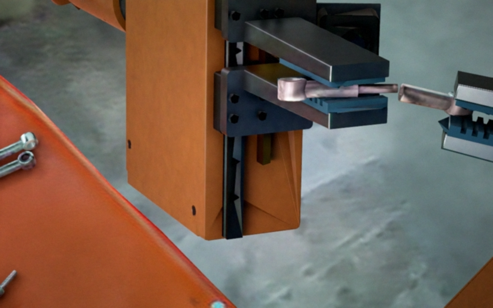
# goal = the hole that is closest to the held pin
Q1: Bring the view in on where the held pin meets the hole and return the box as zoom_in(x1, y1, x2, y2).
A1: zoom_in(320, 0, 440, 120)
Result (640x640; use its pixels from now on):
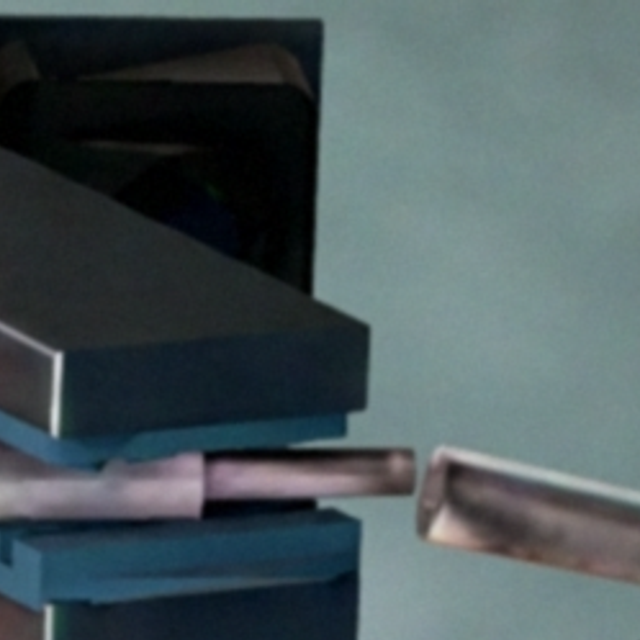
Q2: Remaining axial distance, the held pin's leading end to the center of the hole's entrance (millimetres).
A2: 0.6 mm
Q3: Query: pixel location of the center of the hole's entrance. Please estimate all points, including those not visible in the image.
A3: (434, 493)
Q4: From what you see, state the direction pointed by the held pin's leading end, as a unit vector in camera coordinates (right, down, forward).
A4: [1.00, -0.01, 0.08]
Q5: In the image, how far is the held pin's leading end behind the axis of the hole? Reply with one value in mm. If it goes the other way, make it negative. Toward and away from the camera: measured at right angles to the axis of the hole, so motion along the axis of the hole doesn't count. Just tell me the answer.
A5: 3.5
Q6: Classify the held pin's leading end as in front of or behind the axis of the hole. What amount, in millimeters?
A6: 3.5 mm behind
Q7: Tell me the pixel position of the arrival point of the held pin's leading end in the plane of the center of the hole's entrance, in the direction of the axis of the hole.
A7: (425, 473)
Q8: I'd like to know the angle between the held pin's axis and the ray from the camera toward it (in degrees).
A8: 80.2
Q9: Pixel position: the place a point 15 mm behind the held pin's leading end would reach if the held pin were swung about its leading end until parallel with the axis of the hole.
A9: (199, 431)
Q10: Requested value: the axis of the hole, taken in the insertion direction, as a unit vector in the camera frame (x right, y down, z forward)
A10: [0.97, 0.17, 0.14]
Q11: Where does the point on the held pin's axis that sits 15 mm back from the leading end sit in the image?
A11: (193, 473)
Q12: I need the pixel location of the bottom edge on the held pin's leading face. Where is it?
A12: (416, 496)
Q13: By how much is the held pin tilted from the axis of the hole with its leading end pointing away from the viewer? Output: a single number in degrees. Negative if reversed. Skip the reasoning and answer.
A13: -3.0
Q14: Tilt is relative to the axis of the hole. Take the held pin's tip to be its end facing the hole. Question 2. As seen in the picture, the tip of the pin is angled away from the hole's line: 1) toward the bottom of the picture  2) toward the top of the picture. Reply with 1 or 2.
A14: 2
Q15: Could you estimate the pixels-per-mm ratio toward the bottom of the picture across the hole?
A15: 15.1
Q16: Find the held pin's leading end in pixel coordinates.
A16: (416, 471)
